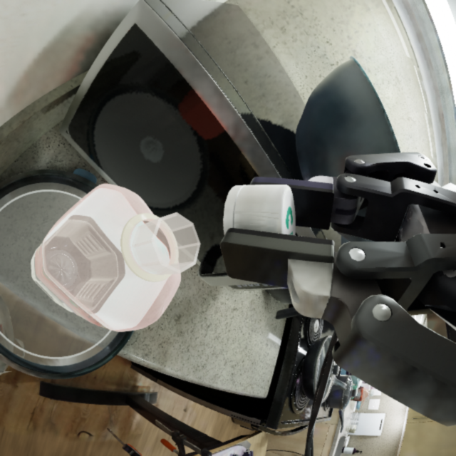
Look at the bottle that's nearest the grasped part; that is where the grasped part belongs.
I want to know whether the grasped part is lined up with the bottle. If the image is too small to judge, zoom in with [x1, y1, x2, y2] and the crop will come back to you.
[120, 140, 360, 380]
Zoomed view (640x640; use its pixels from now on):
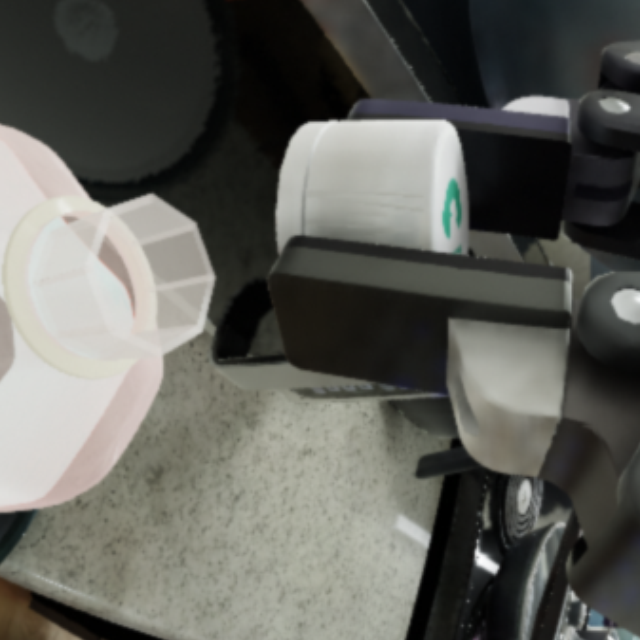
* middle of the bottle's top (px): x=155, y=273
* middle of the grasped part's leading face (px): x=314, y=222
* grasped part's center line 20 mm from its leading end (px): x=436, y=222
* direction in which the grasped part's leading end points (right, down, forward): [-0.89, -0.01, 0.45]
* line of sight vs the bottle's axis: 39°
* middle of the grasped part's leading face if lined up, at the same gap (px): x=229, y=256
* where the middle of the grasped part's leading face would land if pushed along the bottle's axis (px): x=242, y=240
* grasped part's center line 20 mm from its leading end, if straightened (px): x=424, y=195
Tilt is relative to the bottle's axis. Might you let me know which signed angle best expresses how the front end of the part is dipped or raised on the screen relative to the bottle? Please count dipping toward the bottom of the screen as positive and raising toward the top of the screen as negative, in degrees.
-13°
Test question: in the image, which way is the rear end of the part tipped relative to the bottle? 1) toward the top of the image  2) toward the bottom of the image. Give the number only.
2
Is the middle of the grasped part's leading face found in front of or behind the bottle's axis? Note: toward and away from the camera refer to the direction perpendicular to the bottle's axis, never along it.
behind
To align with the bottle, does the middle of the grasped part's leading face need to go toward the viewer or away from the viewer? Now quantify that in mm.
toward, 21 mm
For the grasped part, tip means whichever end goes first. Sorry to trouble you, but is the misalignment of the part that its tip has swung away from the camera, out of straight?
No
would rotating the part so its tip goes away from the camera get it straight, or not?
yes
